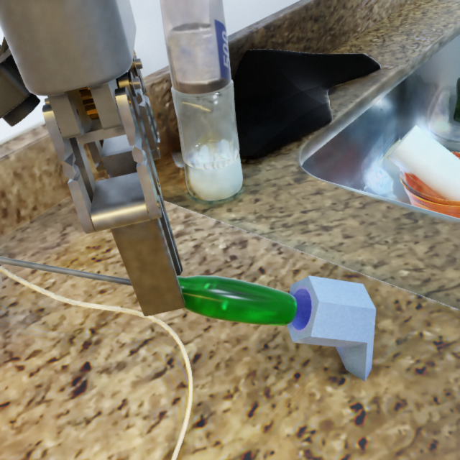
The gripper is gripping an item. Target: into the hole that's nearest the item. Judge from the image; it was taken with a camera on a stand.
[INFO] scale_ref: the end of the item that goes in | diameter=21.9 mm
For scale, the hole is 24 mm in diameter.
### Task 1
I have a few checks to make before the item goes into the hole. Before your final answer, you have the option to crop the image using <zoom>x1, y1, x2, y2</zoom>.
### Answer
<zoom>150, 250, 360, 460</zoom>
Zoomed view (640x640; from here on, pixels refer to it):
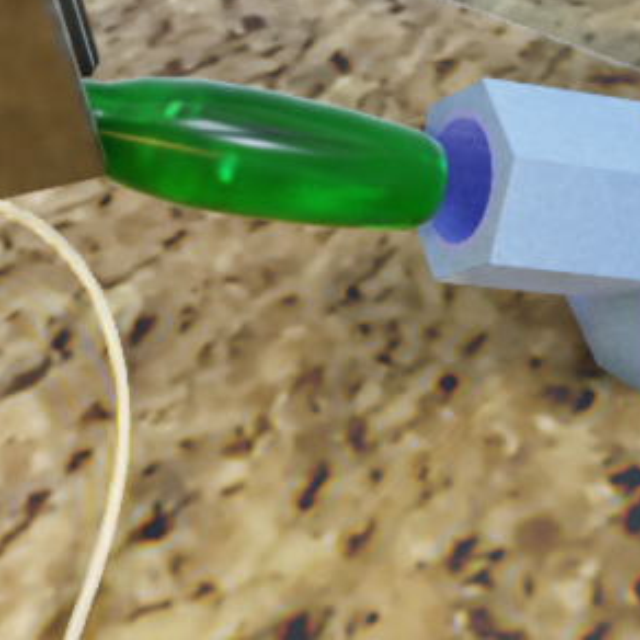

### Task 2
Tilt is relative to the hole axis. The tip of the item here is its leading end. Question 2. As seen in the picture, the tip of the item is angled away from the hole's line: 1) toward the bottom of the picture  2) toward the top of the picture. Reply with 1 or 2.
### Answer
1

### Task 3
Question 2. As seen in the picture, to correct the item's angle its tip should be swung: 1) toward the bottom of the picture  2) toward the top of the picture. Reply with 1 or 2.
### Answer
2

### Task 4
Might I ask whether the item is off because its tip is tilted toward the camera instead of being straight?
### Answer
Yes

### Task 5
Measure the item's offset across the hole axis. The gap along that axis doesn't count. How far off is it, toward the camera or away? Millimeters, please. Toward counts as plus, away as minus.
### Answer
+3.0 mm

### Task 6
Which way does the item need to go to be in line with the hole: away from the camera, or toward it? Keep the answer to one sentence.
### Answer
It needs to go away from the camera.
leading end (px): (436, 185)
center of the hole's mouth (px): (458, 180)
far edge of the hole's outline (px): (427, 176)
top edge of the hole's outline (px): (465, 116)
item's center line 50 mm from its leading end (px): (183, 140)
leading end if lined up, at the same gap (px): (429, 176)
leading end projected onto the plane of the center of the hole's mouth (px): (465, 188)
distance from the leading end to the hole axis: 3.3 mm
